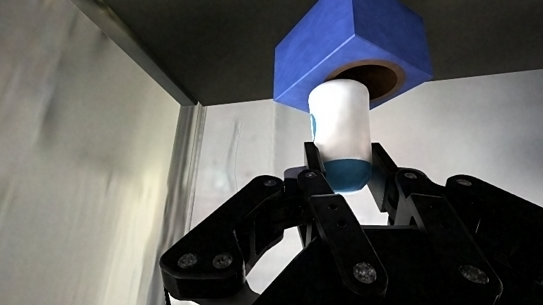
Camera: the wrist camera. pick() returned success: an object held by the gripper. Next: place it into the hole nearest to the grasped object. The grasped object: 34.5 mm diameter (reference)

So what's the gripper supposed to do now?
Shift the object 14.1 mm right and 2.8 mm to the near side. Then push it straight in.
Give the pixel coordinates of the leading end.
[337, 93]
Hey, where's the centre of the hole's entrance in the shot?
[362, 85]
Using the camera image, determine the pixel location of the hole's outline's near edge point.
[362, 65]
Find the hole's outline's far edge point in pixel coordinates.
[362, 101]
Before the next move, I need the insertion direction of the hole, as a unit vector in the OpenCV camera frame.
[0.04, -0.93, 0.35]
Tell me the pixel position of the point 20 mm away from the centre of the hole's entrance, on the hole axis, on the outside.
[365, 116]
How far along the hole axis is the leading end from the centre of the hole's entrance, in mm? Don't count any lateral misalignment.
2.0 mm
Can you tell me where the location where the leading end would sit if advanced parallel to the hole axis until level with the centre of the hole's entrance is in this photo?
[337, 90]
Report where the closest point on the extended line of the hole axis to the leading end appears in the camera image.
[362, 87]
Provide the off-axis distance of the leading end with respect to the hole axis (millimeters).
14.4 mm
